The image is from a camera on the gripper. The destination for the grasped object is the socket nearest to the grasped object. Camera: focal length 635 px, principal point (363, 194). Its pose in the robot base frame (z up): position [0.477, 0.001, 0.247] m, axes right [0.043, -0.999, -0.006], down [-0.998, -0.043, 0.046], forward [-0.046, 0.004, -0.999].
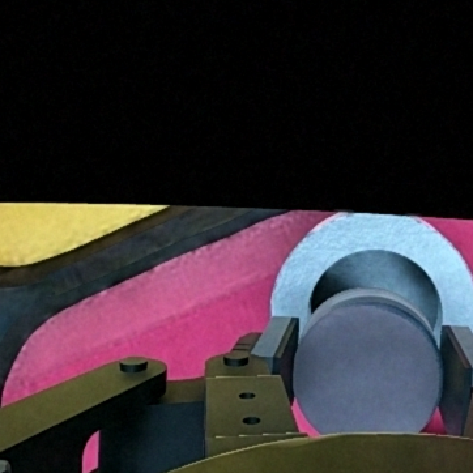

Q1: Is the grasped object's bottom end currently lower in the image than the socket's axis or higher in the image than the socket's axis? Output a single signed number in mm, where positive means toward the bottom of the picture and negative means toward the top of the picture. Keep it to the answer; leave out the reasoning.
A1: 8.4
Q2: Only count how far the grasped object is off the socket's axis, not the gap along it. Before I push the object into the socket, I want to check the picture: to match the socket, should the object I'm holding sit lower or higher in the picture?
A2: higher
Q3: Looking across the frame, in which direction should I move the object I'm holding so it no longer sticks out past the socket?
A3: To the right.
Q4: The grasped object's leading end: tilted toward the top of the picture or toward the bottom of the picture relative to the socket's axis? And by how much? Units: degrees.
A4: 0°
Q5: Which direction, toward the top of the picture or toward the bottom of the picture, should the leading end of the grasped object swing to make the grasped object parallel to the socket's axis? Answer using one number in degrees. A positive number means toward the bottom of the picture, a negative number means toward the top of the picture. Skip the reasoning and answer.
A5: 0
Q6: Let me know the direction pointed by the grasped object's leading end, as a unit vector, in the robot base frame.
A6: [0.00, 0.00, -1.00]
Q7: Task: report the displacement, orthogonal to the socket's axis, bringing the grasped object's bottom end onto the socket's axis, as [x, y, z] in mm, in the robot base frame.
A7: [8.5, -1.8, 0.0]
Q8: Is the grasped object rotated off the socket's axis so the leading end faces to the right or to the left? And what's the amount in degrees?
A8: 0°
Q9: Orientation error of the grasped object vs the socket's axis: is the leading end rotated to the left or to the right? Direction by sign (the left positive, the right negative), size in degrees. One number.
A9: 0
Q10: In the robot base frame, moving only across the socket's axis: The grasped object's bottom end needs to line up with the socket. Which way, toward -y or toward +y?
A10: -y
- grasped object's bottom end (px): (367, 355)
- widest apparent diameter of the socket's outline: 135 px
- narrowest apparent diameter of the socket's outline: 133 px
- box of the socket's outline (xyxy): [307, 249, 442, 383]
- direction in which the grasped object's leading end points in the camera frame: [0.00, -0.05, 1.00]
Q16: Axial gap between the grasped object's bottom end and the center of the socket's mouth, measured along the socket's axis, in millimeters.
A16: Unclear from nearly end-on: about 0 to 19 mm. A look from the side would settle it.
